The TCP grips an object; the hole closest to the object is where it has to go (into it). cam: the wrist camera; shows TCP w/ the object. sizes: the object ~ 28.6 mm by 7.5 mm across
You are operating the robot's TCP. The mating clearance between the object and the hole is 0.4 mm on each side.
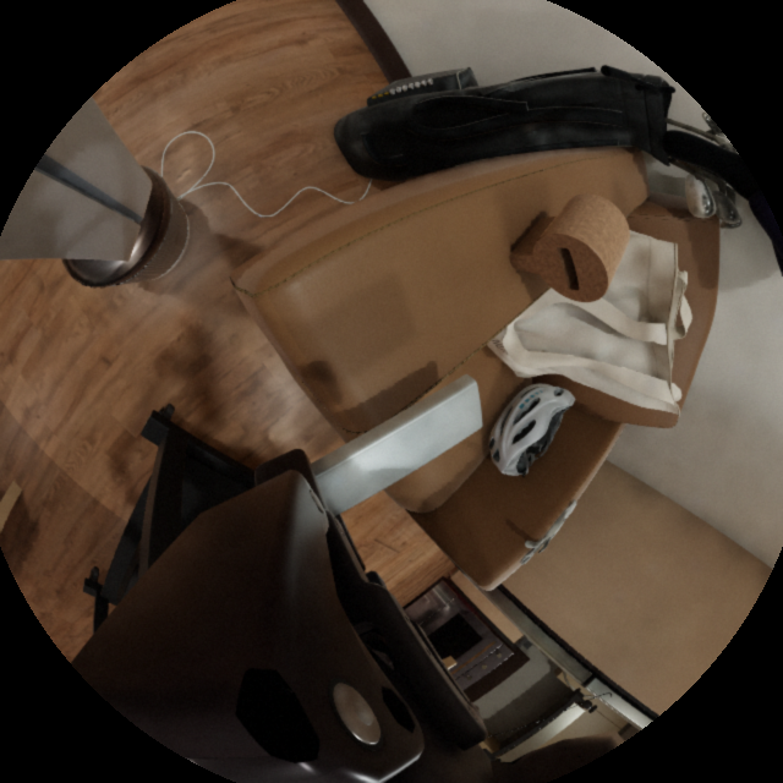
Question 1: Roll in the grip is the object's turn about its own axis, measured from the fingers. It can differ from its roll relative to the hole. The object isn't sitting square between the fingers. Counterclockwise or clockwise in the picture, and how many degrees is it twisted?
Clockwise, 6°

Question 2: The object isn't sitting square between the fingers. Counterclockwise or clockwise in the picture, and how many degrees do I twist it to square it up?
Counterclockwise, 6°

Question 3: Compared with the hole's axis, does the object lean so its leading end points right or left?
right

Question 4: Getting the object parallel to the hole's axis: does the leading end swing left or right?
left

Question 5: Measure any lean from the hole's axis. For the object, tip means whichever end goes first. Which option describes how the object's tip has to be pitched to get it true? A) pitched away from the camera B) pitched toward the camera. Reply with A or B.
B

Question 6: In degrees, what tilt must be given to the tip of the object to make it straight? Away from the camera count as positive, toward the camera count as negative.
-12°

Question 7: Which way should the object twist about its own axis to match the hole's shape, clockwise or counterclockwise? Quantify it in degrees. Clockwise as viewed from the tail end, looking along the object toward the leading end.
counterclockwise, 2 degrees

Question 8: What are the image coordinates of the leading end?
(476, 402)

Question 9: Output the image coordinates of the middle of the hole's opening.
(569, 269)

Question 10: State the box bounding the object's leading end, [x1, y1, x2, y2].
[467, 374, 483, 426]

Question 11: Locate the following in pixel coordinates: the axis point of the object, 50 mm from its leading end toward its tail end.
(376, 463)

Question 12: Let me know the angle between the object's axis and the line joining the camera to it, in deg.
66 degrees

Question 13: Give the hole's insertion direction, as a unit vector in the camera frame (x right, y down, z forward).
[0.65, -0.76, 0.07]

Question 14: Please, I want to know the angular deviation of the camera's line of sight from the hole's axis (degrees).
46 degrees

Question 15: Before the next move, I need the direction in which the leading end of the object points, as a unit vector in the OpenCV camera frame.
[0.86, -0.48, 0.18]

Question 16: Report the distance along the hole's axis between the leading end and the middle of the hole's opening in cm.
9.46 cm

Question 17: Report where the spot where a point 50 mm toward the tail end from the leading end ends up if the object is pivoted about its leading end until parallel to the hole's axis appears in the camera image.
(401, 491)

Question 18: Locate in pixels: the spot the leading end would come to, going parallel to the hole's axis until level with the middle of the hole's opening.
(570, 270)
